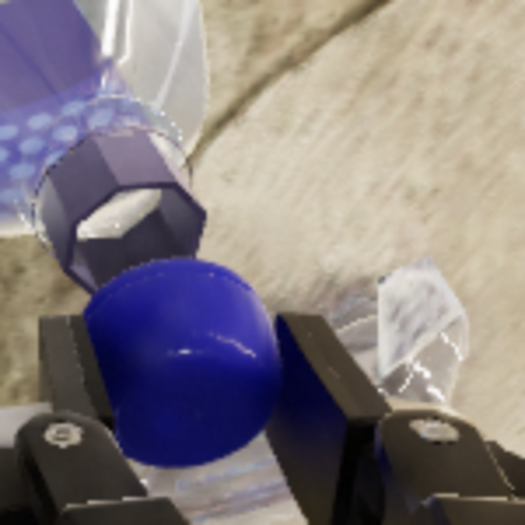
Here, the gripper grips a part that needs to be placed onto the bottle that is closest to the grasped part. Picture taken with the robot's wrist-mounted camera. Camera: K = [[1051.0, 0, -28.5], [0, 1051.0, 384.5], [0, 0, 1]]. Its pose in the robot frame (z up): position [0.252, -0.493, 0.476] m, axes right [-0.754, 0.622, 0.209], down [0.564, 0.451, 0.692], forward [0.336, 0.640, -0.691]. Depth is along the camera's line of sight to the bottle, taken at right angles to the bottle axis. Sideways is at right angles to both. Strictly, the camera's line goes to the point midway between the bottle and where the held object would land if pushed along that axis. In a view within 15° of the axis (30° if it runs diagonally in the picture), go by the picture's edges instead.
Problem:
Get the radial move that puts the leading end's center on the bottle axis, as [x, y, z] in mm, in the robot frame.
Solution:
[-2.7, -4.7, 0.0]
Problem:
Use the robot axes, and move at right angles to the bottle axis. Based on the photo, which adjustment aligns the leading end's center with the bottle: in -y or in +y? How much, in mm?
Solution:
-y, 5 mm
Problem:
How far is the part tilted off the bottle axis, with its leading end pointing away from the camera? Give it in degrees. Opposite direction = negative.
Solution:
5
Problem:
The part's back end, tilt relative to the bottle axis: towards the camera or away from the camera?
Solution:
towards
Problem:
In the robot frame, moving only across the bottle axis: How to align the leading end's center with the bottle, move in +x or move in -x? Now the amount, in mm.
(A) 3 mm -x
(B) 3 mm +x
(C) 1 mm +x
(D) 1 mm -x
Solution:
A
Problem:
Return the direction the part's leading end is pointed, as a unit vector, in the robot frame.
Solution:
[-0.15, 0.13, -0.98]
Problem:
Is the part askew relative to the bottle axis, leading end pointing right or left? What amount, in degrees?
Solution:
right, 10 degrees
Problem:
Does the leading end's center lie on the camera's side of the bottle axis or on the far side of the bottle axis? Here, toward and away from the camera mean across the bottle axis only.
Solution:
far side
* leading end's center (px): (167, 327)
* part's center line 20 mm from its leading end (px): (186, 414)
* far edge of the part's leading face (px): (197, 385)
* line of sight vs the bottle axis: 43 degrees
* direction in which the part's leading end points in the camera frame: [-0.01, -0.71, 0.71]
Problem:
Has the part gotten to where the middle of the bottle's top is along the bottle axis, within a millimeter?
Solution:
no
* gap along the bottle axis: 16 mm
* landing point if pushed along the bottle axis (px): (136, 266)
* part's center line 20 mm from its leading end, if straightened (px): (211, 412)
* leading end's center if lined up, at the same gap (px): (166, 303)
